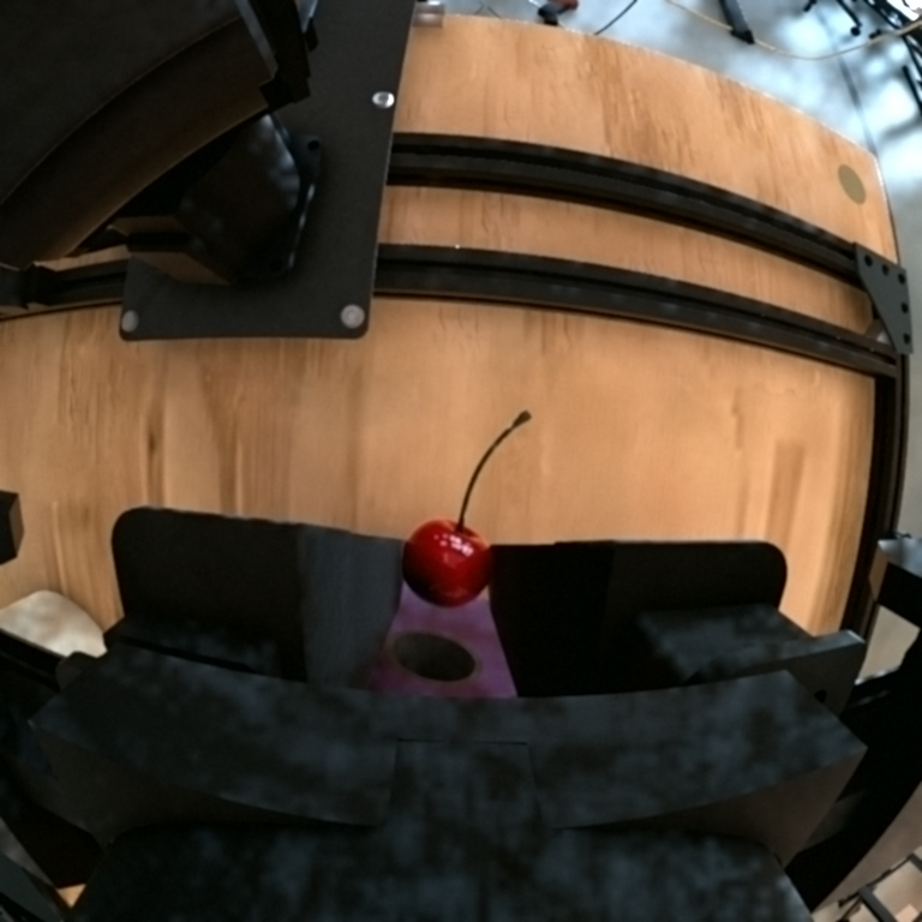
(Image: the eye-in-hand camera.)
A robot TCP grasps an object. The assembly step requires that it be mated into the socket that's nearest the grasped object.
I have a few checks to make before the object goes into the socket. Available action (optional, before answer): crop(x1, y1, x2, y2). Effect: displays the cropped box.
crop(170, 250, 690, 770)
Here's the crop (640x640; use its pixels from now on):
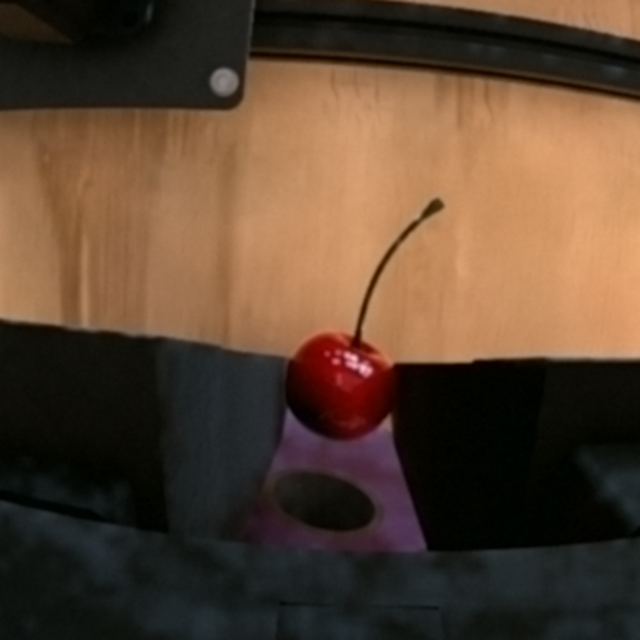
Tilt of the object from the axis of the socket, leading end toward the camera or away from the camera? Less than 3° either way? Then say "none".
none
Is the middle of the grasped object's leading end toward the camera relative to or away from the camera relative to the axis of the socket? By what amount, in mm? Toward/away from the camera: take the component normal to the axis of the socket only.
toward, 3.1 mm
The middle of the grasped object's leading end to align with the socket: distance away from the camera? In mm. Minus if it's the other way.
3.1
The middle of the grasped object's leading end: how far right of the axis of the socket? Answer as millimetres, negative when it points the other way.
-4.4
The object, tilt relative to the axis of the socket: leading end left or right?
left
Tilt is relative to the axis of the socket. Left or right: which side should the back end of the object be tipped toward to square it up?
Left
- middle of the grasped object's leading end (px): (320, 428)
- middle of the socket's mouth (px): (323, 499)
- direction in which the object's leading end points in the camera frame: [-0.41, 0.91, 0.09]
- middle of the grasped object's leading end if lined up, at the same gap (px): (341, 427)
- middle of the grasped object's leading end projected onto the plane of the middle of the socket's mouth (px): (303, 501)
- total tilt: 11.3°
